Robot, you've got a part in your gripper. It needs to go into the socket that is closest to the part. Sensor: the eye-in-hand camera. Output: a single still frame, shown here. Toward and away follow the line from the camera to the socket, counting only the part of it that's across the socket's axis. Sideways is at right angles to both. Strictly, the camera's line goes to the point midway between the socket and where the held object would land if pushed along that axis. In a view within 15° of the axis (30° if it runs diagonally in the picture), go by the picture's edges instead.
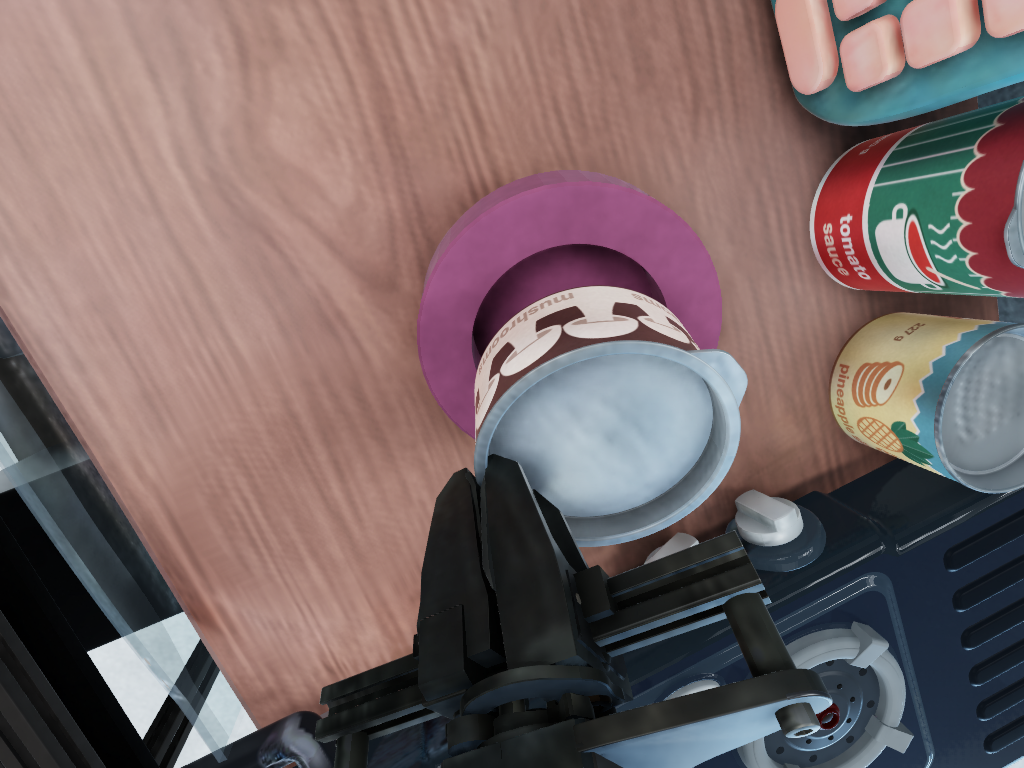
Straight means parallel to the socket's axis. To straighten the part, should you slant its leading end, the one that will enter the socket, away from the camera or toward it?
away
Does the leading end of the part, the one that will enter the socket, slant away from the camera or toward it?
toward
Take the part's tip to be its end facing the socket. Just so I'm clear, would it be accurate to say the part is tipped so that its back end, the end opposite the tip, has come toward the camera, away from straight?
No
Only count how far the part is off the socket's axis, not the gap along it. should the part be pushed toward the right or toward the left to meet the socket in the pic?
toward the right
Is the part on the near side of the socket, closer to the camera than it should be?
No
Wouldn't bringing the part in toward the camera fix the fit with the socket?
Yes
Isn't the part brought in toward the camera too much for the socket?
No
